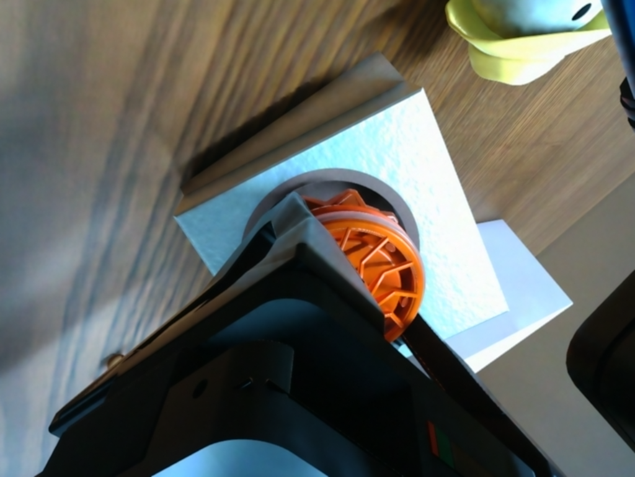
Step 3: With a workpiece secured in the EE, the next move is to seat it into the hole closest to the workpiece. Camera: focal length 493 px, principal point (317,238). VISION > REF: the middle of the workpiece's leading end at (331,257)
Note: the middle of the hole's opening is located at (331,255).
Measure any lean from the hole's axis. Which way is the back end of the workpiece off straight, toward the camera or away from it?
Away from the camera, by 4°.
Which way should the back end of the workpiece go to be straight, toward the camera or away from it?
Toward the camera, by 4°.
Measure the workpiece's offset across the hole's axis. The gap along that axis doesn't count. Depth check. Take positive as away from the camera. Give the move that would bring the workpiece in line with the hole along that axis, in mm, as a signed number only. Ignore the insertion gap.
+3
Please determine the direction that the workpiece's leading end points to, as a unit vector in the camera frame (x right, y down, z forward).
[-0.12, -0.45, 0.88]
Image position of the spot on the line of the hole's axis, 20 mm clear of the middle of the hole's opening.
(338,282)
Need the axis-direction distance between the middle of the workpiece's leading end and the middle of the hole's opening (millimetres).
7
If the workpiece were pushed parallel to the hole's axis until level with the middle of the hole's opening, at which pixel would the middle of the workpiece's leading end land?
(329,248)
